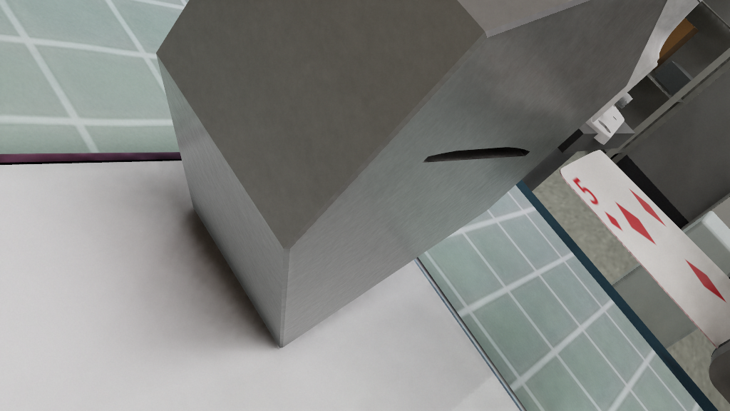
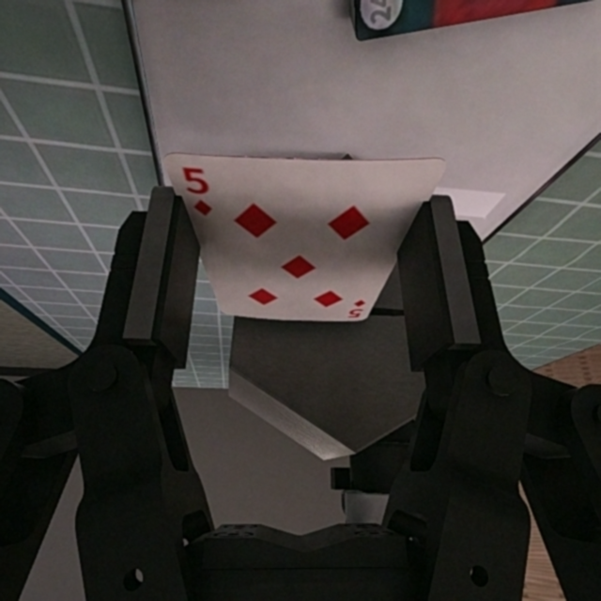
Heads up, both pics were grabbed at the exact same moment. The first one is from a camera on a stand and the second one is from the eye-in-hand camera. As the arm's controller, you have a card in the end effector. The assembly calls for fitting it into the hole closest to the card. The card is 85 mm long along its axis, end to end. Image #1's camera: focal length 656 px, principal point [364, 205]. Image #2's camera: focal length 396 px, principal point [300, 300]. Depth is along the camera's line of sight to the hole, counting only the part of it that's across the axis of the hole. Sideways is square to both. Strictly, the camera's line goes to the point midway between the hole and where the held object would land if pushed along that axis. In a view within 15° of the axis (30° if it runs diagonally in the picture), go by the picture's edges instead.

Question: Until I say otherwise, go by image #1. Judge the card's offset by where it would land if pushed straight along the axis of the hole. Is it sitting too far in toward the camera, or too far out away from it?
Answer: Too far out away from it

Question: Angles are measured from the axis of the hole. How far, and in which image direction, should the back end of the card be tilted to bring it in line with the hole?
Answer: 3° to the left

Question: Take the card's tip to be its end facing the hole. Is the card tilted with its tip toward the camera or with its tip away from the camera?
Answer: It's tilted 6° with its tip toward the camera.

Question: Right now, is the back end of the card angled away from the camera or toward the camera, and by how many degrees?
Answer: Away from the camera, 6 degrees
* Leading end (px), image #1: [583, 157]
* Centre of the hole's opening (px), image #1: [487, 153]
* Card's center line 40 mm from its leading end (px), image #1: [694, 273]
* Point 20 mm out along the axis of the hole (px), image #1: [539, 217]
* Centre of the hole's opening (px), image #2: [352, 310]
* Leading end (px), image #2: [293, 318]
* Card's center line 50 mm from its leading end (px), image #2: [300, 252]
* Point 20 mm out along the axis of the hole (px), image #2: [367, 290]
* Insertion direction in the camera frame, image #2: [-0.16, 0.41, 0.90]
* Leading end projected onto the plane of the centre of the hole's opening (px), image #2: [289, 328]
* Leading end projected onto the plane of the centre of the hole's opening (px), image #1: [555, 125]

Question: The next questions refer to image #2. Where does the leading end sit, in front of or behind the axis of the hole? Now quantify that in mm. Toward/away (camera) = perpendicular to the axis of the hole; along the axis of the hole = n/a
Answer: In front, 22 mm

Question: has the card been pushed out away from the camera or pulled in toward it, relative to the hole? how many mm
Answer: pulled in toward the camera, 22 mm
